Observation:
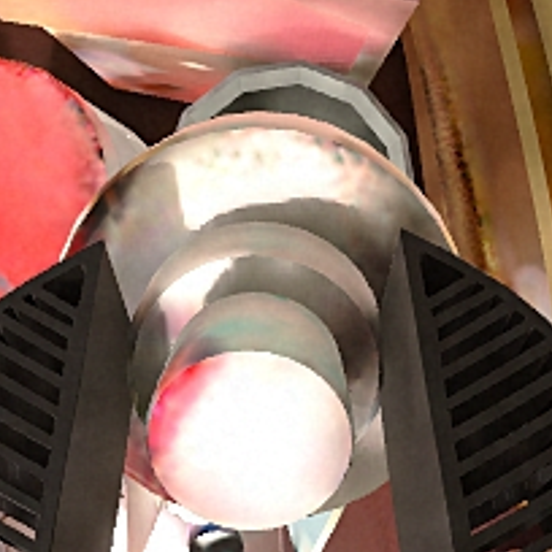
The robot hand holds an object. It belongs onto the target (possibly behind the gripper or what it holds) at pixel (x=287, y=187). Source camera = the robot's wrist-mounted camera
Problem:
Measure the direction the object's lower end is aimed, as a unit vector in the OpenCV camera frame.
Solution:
[0.03, -0.06, 1.00]
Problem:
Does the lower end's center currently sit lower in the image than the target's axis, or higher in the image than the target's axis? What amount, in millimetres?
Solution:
lower, 20.1 mm
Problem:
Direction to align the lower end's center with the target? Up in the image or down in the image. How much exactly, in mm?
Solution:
up, 20.1 mm
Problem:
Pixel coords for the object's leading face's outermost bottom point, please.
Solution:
x=262, y=463
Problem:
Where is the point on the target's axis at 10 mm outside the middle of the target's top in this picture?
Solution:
x=288, y=184
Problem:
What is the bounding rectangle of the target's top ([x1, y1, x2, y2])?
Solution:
[159, 60, 415, 316]
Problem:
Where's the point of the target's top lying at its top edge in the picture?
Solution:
x=287, y=60
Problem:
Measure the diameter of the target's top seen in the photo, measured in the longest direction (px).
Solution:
257 px
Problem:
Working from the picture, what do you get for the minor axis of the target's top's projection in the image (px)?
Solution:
253 px
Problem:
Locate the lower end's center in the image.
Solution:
x=262, y=298
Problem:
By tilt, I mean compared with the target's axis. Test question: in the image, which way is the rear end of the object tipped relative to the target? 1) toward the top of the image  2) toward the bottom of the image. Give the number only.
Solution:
2
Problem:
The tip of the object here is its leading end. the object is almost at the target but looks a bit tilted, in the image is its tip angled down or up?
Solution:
its tip is angled up.
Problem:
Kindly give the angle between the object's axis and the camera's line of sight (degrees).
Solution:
15°
